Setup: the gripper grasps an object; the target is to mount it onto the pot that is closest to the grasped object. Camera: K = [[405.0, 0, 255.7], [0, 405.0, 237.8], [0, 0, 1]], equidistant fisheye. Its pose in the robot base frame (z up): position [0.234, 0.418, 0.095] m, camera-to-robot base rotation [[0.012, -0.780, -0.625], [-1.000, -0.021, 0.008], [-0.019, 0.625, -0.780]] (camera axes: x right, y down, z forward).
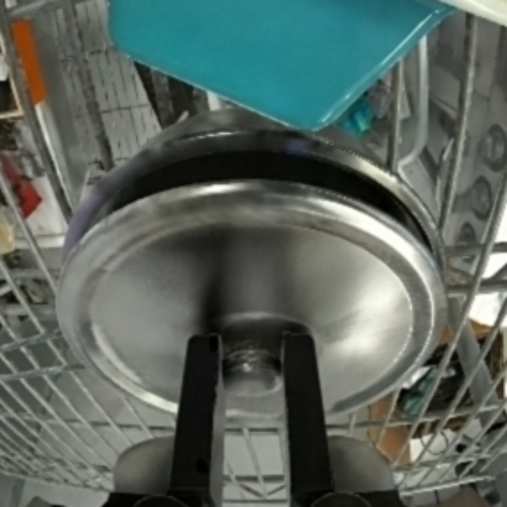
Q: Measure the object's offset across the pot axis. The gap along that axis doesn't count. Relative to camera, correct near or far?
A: Near
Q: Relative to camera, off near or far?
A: Far
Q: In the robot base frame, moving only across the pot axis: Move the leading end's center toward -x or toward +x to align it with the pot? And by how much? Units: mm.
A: +x, 5.7 mm
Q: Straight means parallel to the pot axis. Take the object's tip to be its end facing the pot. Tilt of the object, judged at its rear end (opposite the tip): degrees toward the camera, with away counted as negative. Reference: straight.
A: -2°
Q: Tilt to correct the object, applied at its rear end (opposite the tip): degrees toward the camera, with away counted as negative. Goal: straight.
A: 2°
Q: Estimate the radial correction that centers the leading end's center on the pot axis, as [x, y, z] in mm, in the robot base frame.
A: [5.7, -0.5, 0.0]
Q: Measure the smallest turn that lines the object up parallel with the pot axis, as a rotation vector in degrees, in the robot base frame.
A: [-1, 2, 0]
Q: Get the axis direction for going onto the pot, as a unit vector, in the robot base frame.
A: [0.00, 0.00, -1.00]
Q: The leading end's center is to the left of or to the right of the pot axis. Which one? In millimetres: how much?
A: left, 0.4 mm
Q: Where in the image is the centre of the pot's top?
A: [254, 317]
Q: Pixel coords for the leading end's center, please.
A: [251, 347]
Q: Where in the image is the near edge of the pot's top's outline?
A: [260, 128]
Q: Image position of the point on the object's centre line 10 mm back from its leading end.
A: [251, 381]
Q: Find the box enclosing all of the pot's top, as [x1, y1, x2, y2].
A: [60, 132, 448, 408]
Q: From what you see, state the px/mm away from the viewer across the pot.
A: 2.6
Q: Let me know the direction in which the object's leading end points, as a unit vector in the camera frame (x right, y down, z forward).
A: [0.00, -0.65, 0.76]
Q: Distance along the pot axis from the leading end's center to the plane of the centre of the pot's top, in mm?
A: 5.1 mm
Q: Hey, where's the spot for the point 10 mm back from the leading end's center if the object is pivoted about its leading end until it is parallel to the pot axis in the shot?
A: [250, 380]
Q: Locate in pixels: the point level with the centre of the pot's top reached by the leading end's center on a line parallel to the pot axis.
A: [252, 331]
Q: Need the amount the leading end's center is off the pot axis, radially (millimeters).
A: 5.7 mm
